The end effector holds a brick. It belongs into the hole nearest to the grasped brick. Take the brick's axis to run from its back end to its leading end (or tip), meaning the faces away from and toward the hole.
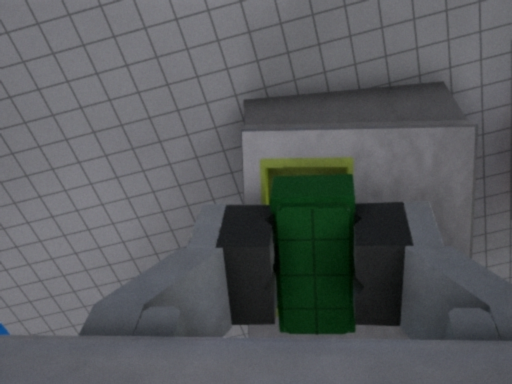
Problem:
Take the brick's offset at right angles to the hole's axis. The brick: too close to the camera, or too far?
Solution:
Too close

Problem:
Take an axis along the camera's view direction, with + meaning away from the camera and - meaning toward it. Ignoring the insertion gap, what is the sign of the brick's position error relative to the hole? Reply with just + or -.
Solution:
-

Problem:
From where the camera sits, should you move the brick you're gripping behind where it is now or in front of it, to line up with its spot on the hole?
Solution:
Behind

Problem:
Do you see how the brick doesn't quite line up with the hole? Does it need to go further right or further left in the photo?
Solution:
It needs to go further left.

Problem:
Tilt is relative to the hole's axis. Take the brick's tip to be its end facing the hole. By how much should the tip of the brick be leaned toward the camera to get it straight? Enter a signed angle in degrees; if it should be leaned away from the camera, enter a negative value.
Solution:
-14.6°

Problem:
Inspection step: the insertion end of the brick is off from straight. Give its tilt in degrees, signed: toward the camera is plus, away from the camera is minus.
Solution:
14.6°

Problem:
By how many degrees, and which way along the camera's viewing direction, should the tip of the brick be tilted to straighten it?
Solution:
14.6° away from the camera
